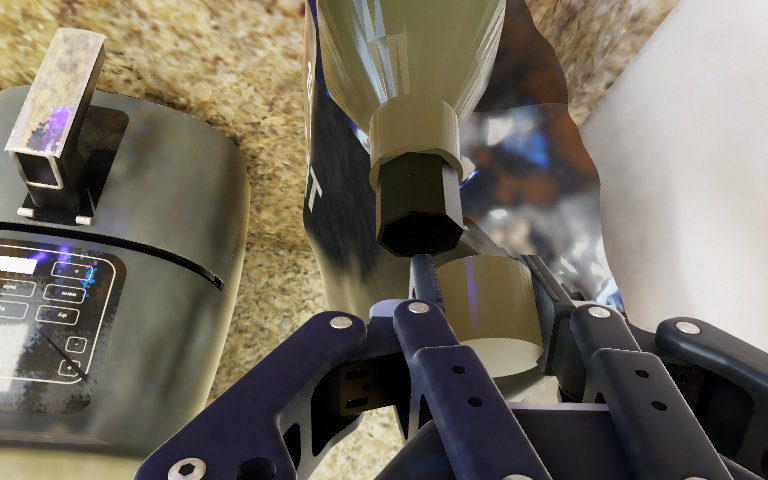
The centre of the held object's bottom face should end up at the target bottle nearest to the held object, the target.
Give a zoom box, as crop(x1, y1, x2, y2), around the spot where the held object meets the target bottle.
crop(370, 130, 660, 420)
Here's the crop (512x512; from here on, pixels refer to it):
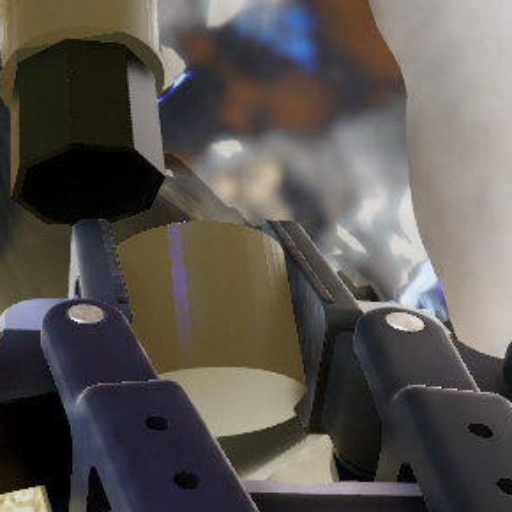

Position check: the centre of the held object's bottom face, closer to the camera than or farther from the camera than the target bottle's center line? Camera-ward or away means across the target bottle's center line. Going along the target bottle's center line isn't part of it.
farther

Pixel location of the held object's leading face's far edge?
(190, 306)

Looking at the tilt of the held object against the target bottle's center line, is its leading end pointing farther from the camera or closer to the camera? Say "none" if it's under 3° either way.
none

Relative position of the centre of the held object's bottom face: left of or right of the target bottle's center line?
right

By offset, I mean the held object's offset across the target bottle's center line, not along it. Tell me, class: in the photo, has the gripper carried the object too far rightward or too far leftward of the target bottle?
It has carried it too far rightward.

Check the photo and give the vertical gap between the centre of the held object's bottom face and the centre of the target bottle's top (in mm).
8.5 mm

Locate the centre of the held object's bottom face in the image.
(190, 266)

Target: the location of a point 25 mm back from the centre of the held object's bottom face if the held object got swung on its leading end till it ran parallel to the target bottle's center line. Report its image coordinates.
(207, 403)

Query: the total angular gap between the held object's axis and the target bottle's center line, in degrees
0.8°
